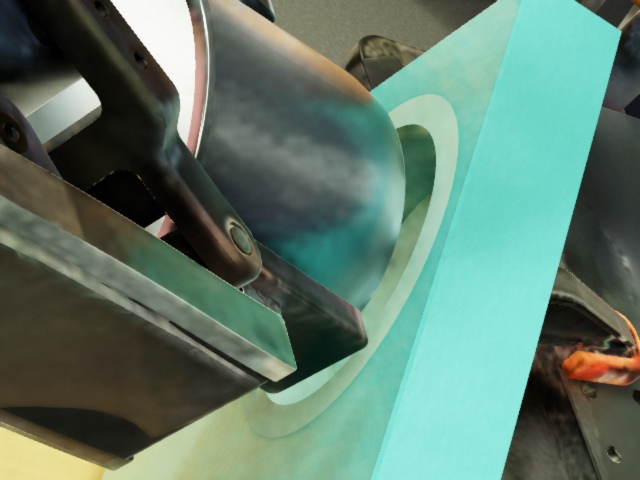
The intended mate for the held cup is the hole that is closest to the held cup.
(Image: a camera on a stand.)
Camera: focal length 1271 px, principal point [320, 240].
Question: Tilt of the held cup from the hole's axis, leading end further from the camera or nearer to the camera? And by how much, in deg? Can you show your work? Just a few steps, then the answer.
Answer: If it were straight, the held cup would be seen about 72° from end-on
It's seen about 53° from end-on
Its tail end leans 72 - 53 = 19° nearer to the camera, so its leading end points further from the camera
Answer: further, 19°
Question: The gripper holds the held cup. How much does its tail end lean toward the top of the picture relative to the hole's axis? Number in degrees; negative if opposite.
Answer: -10
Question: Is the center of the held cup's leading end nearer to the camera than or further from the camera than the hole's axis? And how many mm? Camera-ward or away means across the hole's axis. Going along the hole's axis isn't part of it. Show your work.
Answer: Leading end at [316, 219], hole at [343, 261]
Gap along the axis ≈ 11.6 mm
Pushed straight in, it lands at [361, 244]
Its miss has a component of 8.3 px nearer to the camera
Scale that way ≈ 1.58 px/mm
Offset = 8.3 / 1.58 = 5.3 mm
Answer: nearer, 5.3 mm
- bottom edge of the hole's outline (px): [269, 398]
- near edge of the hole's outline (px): [394, 290]
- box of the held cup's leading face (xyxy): [235, 88, 409, 353]
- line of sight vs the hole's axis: 70°
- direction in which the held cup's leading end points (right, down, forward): [0.77, 0.22, 0.60]
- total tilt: 22°
